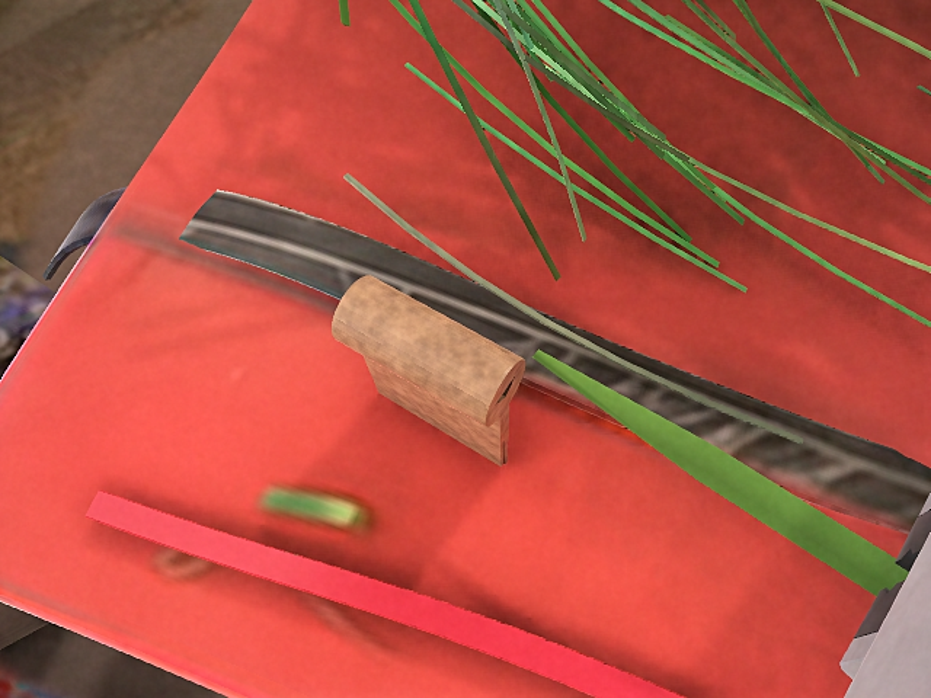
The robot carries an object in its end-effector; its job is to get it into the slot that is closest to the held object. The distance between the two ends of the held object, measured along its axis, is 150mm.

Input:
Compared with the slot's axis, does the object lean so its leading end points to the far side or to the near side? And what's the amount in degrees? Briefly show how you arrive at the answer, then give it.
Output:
Leading end at [535, 353]
50 mm back along its center line: [769, 501]
If it were straight, that would be at [778, 485]
The difference has a component of 0.7 px to the near side
At about 0.69 px/mm, that's 0.7 / 0.69 = 1.0 mm
Its tail end leans asin(1.0 / 50) = 1° that way, so its leading end points to the far side
Answer: far side, 1 degree
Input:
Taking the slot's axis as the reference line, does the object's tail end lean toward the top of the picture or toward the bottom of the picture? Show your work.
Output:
Leading end at [535, 353]
50 mm back along its center line: [769, 501]
If it were straight, that would be at [778, 485]
The difference has a component of 19.5 px toward the bottom of the picture
At about 5.66 px/mm, that's 19.5 / 5.66 = 3.4 mm
Its tail end leans asin(3.4 / 50) = 4° that way, so its leading end points toward the top of the picture
Answer: down
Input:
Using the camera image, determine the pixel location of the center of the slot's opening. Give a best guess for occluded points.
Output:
[505, 393]
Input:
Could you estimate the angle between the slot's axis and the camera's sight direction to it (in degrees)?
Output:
77 degrees
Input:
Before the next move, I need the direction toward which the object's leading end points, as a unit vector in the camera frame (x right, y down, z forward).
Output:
[-0.80, -0.52, 0.31]
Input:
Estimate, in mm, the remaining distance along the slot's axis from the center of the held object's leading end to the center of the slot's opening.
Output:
1.0 mm
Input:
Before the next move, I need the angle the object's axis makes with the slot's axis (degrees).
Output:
4 degrees
